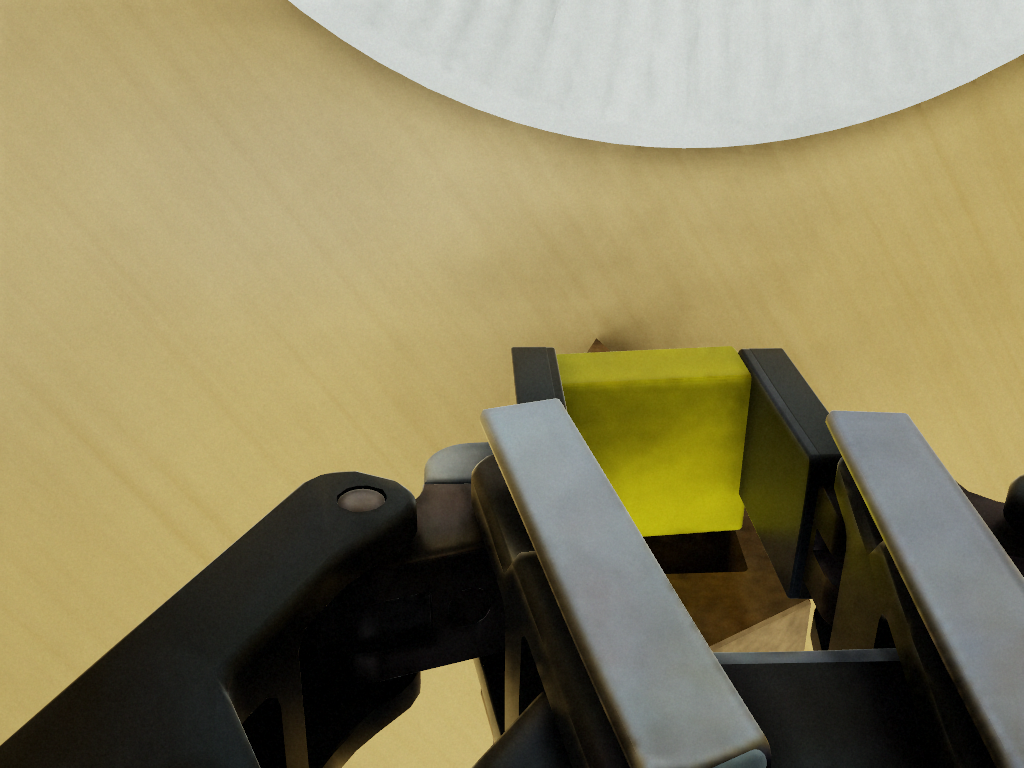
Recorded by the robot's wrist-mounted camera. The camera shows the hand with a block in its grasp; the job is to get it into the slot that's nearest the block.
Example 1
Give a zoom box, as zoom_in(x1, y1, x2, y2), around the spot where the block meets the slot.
zoom_in(410, 230, 830, 650)
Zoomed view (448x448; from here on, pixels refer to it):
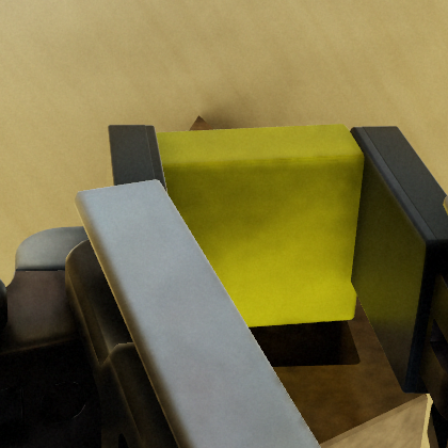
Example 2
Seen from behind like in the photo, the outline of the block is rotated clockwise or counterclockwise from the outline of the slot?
counterclockwise
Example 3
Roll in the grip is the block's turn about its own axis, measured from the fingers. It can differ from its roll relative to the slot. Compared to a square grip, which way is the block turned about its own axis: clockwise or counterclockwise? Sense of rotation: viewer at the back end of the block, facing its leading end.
Counterclockwise
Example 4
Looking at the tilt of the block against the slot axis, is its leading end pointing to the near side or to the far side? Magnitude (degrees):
5 deg to the near side
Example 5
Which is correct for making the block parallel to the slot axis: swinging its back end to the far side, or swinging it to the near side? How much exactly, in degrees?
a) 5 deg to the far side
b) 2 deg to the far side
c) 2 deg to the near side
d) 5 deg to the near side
d
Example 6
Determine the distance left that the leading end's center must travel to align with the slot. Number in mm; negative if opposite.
-0.7
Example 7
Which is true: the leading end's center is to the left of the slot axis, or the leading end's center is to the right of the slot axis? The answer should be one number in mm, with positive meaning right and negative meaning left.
-0.7
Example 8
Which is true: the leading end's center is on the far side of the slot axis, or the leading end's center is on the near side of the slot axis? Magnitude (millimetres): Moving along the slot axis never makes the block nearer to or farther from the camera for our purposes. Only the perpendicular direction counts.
0.8 mm to the far side
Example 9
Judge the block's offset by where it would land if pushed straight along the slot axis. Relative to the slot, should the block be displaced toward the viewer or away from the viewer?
Toward the viewer
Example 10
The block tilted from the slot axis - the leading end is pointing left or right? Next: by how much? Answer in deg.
1 deg left
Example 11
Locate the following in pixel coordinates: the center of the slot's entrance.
(243, 338)
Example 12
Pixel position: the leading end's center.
(240, 307)
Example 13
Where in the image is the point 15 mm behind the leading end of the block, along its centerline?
(246, 218)
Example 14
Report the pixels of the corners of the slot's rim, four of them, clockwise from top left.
(133, 315), (343, 309), (361, 364), (136, 370)
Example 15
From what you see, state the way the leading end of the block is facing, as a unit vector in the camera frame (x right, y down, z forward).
[-0.01, 0.91, 0.41]
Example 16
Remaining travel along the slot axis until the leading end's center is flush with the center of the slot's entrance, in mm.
5.4 mm
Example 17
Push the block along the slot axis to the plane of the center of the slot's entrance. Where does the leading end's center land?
(239, 335)
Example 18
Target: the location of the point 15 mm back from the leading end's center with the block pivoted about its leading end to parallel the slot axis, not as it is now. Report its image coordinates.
(244, 222)
